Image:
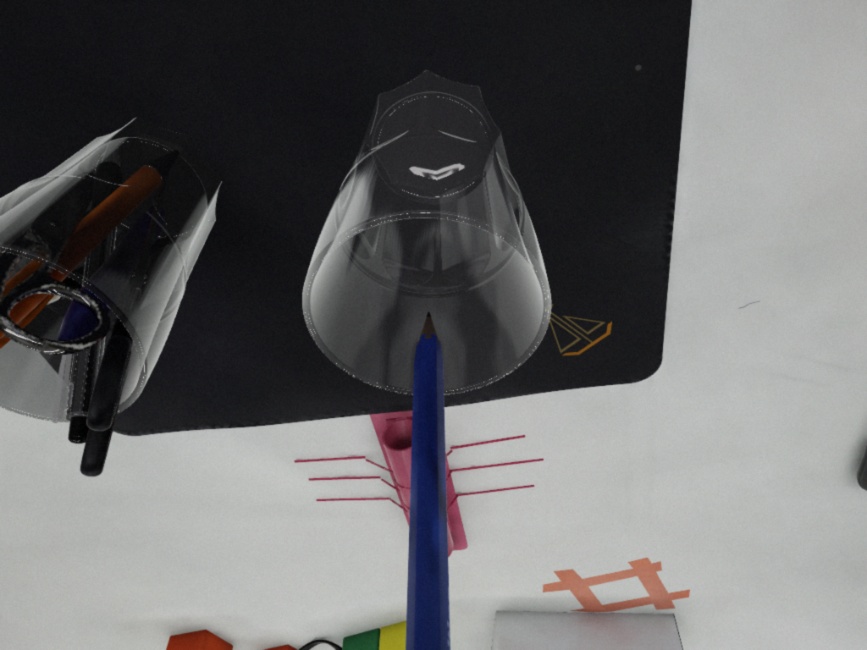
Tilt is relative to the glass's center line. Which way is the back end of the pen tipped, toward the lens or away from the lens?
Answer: Toward the lens
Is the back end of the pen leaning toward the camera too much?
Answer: Yes
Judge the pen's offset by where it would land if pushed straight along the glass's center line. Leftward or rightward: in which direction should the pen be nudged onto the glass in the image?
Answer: Leftward
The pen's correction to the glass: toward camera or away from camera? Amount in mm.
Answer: Away from camera, 6 mm.
